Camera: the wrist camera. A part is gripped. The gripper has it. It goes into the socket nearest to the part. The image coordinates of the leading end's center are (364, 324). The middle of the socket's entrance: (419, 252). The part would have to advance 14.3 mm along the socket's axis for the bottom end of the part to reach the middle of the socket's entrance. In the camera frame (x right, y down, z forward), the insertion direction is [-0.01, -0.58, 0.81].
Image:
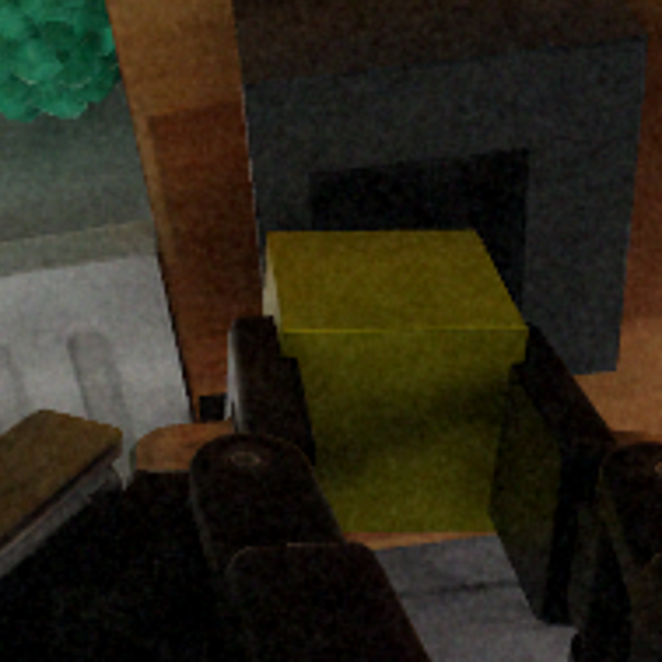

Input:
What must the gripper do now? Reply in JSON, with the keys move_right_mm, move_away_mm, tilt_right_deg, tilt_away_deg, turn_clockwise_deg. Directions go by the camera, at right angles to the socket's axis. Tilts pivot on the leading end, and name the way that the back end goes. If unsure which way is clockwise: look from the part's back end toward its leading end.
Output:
{"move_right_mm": 10.3, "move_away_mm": 0.4, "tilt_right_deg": -2, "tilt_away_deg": 9, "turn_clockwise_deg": -7}

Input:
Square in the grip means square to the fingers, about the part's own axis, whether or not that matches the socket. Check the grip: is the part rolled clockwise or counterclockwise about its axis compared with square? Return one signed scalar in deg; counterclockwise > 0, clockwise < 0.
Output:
2

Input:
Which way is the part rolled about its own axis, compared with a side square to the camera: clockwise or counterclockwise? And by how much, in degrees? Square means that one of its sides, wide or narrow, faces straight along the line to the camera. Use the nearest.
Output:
clockwise, 18°

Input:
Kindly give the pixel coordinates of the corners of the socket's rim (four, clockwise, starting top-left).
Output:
(307, 173), (528, 147), (521, 325), (321, 346)

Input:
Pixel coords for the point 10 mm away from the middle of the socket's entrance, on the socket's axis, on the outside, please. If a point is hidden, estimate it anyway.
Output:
(431, 291)

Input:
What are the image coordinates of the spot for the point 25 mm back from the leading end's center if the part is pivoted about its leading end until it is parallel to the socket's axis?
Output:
(391, 445)

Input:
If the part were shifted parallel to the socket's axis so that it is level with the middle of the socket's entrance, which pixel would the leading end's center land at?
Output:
(351, 267)
